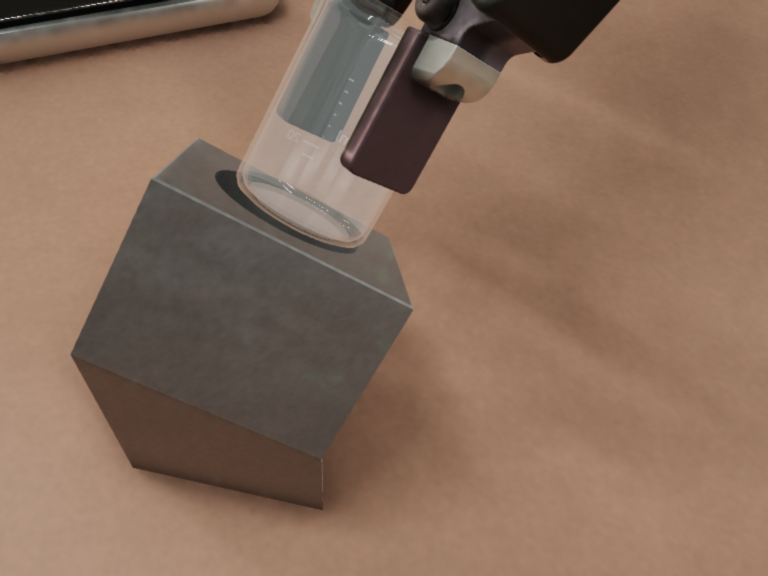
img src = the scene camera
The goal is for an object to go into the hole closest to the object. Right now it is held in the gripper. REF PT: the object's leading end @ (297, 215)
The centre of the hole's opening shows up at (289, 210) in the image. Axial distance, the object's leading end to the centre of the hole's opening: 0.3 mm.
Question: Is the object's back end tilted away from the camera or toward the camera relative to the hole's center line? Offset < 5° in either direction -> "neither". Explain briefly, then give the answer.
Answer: If it were straight, the object would be seen about 76° from end-on
It's seen about 77° from end-on
Its back end leans 77 - 76 = 1° away from the camera, so its leading end points toward the camera
Answer: neither

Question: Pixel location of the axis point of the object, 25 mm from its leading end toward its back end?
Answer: (336, 142)

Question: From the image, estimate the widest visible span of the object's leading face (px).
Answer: 136

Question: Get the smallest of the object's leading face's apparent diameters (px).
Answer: 30

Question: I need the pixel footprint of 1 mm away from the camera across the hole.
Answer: 0.8

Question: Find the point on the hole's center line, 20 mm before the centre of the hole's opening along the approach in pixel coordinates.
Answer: (319, 153)

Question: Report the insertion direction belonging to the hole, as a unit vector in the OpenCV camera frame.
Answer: [-0.49, 0.83, 0.27]

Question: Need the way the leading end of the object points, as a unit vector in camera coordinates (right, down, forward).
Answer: [-0.50, 0.83, 0.25]

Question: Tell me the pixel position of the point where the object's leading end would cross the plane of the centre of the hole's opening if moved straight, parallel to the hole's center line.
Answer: (296, 216)

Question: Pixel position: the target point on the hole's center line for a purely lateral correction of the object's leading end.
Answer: (289, 209)

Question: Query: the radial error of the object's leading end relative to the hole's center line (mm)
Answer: 3.2
